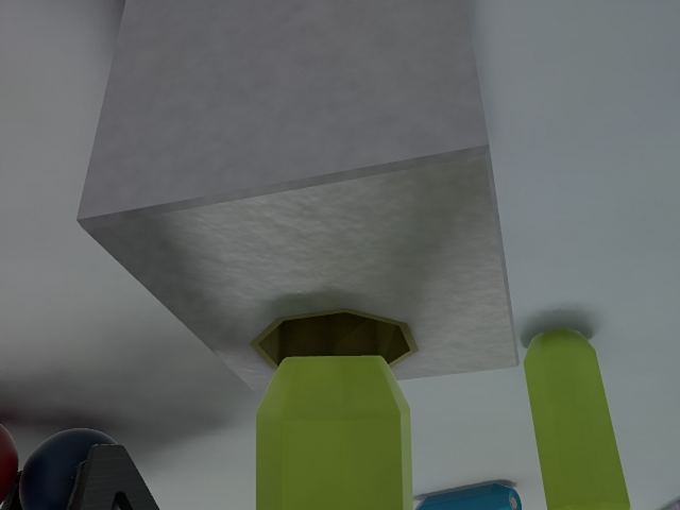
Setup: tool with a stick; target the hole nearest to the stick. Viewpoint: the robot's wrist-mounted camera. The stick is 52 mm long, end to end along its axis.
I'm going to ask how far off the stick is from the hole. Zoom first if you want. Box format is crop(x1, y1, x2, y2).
crop(230, 90, 650, 510)
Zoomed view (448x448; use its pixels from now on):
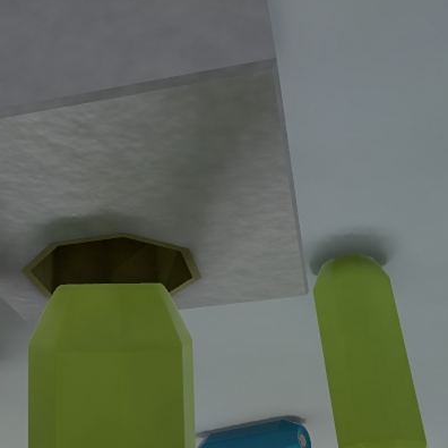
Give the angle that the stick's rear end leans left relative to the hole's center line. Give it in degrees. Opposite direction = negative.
0
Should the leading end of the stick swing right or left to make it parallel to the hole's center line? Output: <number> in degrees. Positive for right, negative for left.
0
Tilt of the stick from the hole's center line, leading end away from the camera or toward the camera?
Toward
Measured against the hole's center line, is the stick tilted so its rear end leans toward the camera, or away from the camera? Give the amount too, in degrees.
Away, 24 degrees
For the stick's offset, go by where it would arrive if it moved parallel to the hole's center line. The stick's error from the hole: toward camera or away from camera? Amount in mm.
Toward camera, 6.5 mm.
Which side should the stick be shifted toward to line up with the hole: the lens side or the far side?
the far side
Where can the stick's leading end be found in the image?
[110, 283]
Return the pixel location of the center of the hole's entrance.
[112, 274]
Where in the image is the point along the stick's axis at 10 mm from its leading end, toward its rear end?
[111, 368]
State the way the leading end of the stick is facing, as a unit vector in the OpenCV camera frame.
[-0.01, -0.99, 0.15]
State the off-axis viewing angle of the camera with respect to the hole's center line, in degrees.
66 degrees
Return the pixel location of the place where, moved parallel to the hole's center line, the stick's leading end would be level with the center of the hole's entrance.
[110, 252]
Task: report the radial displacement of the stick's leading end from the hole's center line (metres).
0.0065 m
